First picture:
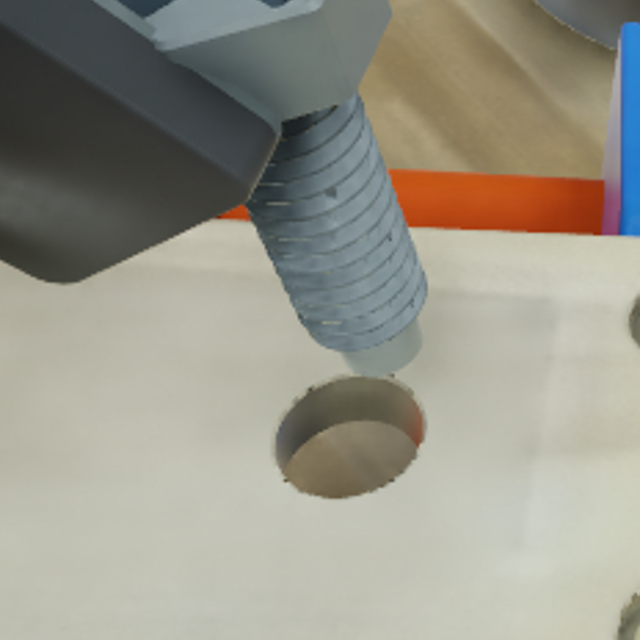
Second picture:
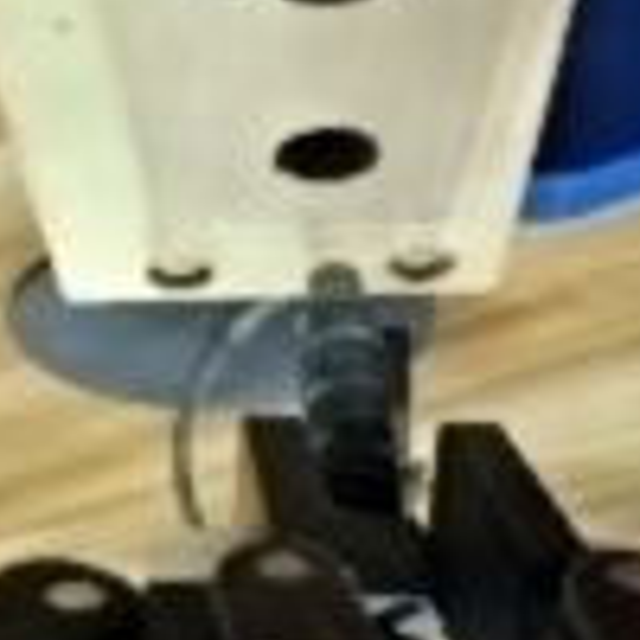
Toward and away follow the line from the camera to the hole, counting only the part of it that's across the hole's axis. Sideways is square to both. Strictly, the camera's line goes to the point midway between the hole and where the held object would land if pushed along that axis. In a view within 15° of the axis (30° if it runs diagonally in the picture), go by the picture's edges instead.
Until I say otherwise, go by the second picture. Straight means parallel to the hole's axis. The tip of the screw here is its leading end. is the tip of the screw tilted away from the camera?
yes
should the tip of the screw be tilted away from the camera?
no
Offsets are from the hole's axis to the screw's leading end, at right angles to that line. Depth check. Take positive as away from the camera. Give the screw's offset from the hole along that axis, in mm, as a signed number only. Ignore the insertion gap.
+3.4
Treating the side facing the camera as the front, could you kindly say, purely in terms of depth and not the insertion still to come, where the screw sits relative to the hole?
Behind it
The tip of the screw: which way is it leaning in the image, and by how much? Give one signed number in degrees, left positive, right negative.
2.9°
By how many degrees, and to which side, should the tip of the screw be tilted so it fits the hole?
2.9° to the right
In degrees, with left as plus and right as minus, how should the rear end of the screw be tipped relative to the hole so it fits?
+2.9°
